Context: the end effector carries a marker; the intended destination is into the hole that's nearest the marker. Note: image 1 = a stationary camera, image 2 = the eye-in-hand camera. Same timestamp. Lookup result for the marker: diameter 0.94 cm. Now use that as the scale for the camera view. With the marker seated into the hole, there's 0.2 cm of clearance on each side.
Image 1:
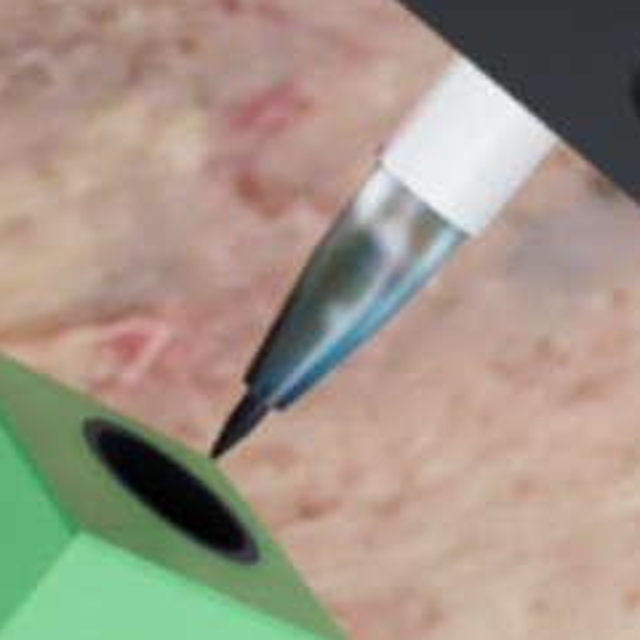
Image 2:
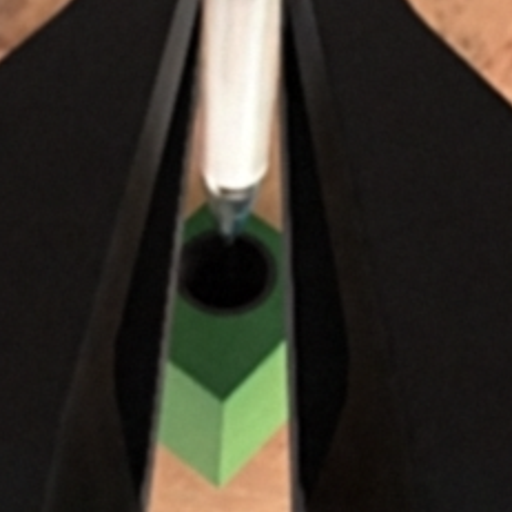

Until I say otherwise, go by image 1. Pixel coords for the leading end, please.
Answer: (210, 460)
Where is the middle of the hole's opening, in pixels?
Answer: (171, 490)
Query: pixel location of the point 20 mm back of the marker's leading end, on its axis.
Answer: (381, 249)
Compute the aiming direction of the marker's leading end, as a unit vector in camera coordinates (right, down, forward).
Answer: [-0.63, 0.74, 0.23]
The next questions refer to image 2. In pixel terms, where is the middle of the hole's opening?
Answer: (225, 271)
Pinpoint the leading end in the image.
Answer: (227, 244)
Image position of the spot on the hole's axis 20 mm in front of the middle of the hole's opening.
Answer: (227, 209)
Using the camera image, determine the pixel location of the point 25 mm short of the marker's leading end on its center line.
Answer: (232, 159)
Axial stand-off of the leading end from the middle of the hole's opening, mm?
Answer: 3 mm
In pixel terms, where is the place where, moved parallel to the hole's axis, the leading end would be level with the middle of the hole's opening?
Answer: (227, 252)
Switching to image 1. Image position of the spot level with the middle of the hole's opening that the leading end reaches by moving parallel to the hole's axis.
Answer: (187, 488)
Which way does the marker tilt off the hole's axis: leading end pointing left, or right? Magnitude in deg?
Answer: Left, 0.3 deg
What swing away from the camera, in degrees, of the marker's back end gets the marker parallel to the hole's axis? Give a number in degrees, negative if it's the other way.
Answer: -0.5
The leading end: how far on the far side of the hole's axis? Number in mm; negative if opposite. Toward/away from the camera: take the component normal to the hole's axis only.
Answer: 3
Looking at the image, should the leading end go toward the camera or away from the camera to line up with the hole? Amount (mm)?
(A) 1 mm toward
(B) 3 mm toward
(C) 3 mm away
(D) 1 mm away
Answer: B
